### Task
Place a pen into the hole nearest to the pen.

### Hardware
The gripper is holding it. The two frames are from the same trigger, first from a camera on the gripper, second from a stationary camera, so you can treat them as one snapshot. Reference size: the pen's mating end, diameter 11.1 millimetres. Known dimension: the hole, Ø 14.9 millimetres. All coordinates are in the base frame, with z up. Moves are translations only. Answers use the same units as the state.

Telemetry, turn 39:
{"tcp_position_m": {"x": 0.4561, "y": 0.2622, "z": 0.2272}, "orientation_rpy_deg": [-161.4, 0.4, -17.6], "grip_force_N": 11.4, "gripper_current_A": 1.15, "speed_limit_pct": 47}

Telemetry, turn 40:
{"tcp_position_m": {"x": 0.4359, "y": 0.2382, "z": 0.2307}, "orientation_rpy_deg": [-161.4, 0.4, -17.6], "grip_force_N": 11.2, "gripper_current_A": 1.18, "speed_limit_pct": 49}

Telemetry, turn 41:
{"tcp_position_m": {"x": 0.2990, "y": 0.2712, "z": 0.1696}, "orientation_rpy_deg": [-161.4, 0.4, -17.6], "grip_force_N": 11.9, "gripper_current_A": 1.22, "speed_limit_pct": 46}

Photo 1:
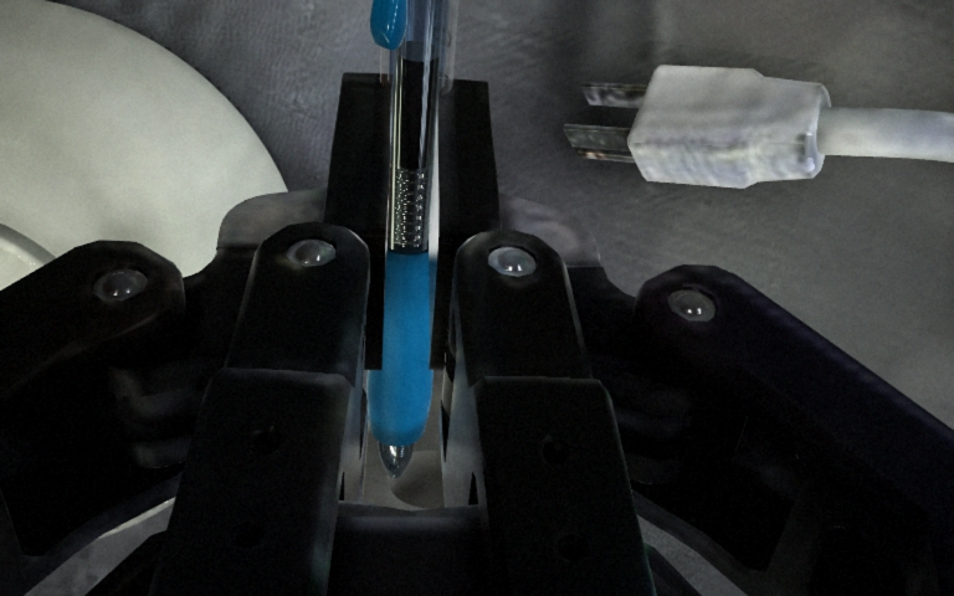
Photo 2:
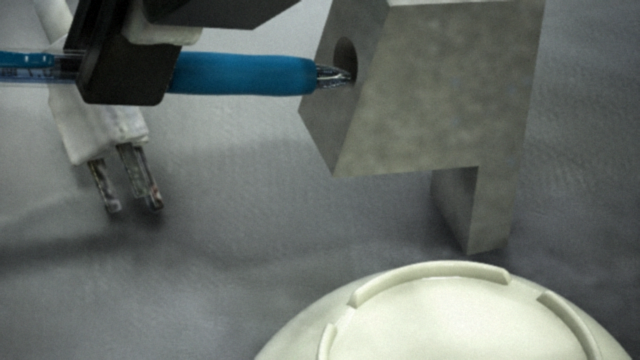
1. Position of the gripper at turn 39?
{"x": 0.4561, "y": 0.2622, "z": 0.2272}
